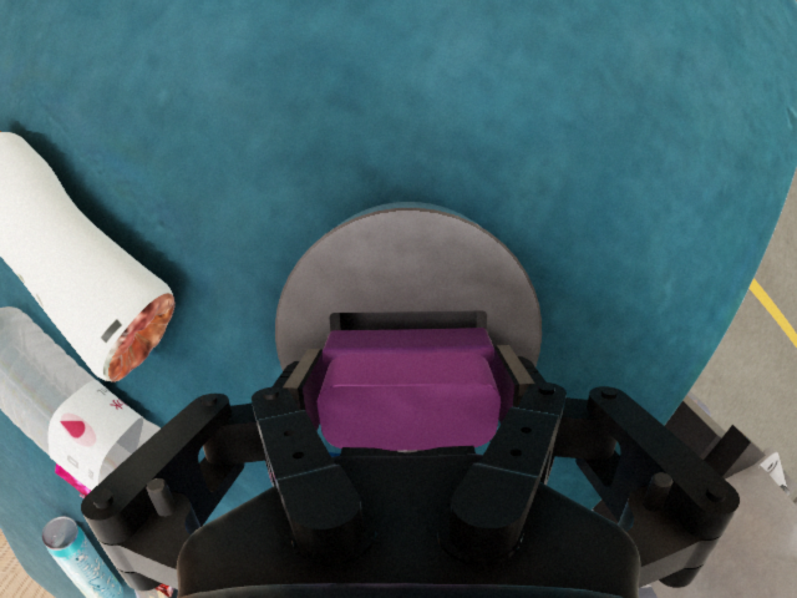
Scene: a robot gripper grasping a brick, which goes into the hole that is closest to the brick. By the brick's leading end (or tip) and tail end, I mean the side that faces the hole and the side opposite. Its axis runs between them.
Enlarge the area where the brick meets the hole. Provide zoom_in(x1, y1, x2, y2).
zoom_in(310, 220, 590, 500)
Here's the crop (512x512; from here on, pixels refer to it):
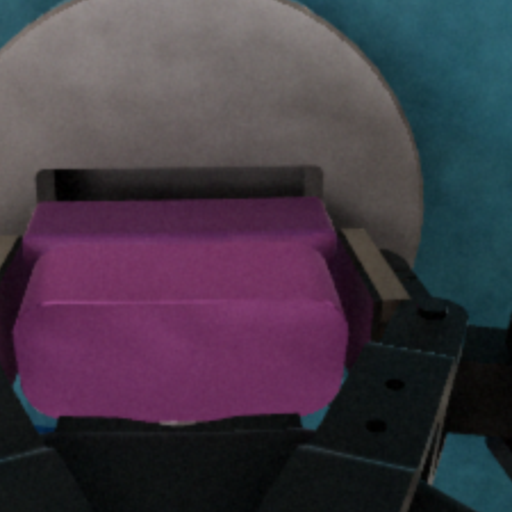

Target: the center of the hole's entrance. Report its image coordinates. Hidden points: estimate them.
(180, 234)

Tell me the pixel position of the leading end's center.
(179, 262)

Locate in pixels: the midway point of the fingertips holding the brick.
(180, 276)

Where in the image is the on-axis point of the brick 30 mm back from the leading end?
(180, 339)

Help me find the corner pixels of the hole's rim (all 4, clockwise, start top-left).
(34, 169), (324, 165), (315, 292), (46, 295)

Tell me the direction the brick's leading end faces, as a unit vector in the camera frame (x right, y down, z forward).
[0.02, -0.36, 0.93]

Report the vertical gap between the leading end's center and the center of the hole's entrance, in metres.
0.0026 m

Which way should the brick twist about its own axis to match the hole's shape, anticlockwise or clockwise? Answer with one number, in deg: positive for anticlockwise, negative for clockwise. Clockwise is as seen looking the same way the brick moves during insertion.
0

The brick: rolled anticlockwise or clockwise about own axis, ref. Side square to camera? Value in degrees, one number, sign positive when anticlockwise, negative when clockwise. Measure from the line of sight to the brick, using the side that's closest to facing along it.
0

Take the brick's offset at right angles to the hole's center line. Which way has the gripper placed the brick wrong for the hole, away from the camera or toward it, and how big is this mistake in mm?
Away from the camera, 5.9 mm.

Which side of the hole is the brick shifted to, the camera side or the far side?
The far side, 5.9 mm.

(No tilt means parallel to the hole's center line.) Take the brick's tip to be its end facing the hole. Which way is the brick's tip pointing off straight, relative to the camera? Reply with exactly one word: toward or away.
toward

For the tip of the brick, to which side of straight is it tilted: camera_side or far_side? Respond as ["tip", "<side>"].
["tip", "camera_side"]
